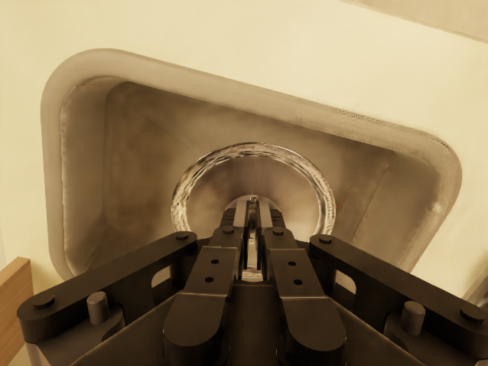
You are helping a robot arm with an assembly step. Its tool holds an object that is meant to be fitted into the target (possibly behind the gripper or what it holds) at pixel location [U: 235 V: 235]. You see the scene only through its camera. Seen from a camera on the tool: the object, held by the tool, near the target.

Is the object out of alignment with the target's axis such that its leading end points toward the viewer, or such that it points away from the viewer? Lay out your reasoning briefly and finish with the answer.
If it were straight, the object would be seen about 31° from end-on
It's seen about 35° from end-on
Its tail end leans 35 - 31 = 4° away from the viewer, so its leading end points toward the viewer
Answer: toward
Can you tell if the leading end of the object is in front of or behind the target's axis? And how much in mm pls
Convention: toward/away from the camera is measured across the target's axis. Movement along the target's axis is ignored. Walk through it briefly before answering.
Leading end at (252, 216), target at (235, 235)
Gap along the axis ≈ 4.9 mm
Pushed straight in, it lands at (252, 212)
Its miss has a component of 24.0 px toward the viewer
Scale that way ≈ 1.33 px/mm
Offset = 24.0 / 1.33 = 18.0 mm
Answer: in front, 18.0 mm
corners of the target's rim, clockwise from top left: (54, 56), (466, 165), (349, 348), (62, 288)
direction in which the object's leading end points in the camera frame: [0.04, -0.48, 0.88]
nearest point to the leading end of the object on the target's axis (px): (235, 240)
